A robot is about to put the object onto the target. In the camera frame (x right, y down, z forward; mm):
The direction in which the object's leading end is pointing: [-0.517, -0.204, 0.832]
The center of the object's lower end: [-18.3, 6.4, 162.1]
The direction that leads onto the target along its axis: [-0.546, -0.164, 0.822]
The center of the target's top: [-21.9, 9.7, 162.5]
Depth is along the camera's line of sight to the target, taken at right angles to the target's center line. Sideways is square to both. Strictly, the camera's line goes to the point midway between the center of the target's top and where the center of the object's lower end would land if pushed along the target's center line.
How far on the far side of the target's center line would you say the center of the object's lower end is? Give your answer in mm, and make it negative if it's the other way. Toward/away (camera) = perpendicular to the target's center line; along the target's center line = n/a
+1.1
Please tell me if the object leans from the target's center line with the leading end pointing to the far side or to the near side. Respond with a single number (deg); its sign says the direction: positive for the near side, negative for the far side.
-0.6
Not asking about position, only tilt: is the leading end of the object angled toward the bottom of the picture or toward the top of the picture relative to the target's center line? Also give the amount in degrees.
2.8° up
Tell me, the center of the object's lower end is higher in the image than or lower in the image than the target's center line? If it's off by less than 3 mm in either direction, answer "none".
Higher
